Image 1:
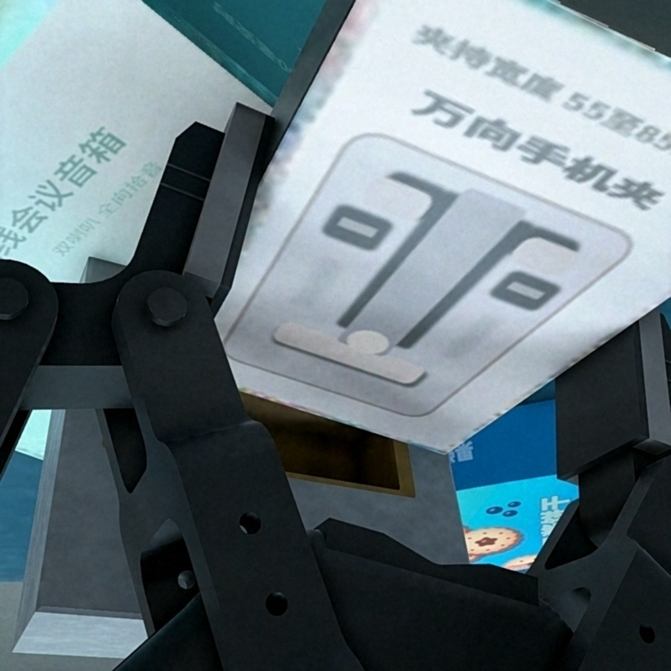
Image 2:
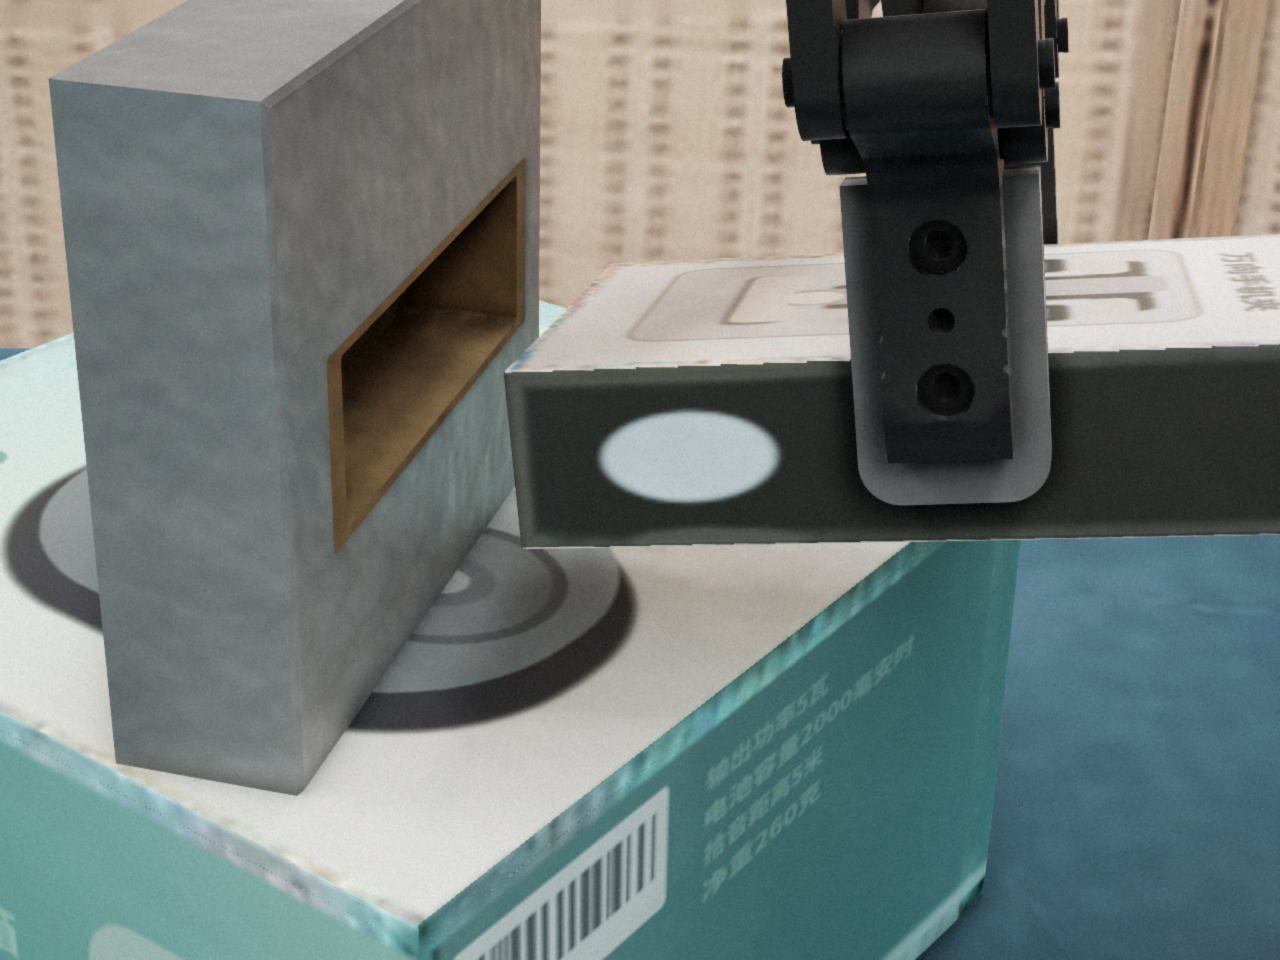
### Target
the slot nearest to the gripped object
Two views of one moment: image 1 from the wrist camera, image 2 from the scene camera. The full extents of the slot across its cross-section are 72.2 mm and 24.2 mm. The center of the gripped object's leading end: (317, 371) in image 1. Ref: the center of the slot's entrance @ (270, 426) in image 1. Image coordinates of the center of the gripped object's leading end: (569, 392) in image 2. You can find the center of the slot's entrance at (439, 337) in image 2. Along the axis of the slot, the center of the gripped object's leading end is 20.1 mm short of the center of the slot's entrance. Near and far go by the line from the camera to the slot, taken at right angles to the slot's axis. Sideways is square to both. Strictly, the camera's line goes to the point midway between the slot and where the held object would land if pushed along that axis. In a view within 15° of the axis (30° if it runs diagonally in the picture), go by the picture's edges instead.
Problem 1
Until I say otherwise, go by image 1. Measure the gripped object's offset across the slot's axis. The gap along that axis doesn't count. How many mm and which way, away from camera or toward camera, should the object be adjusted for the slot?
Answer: 5.4 mm toward the camera.
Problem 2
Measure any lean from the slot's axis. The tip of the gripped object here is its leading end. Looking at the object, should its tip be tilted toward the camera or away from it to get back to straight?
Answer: toward
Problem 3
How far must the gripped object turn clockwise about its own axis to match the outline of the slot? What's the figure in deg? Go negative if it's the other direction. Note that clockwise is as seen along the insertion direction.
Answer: -10
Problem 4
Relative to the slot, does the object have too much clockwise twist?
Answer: Yes.
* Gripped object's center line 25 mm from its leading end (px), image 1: (358, 319)
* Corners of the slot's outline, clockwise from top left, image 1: (131, 357), (388, 411), (400, 490), (123, 444)
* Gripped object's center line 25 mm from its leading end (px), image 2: (748, 385)
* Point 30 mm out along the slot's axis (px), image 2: (645, 363)
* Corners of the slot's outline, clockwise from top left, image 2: (516, 174), (516, 321), (347, 529), (340, 356)
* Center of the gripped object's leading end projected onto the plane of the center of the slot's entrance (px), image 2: (431, 373)
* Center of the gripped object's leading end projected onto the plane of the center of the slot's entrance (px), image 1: (282, 414)
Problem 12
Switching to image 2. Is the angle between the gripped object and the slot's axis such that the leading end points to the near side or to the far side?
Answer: Near side
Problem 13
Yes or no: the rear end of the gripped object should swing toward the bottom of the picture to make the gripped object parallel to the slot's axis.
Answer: Yes
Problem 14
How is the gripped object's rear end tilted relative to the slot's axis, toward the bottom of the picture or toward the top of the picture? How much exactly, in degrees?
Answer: Up, 10°
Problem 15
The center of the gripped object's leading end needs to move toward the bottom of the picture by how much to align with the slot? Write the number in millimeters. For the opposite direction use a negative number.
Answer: -5.2
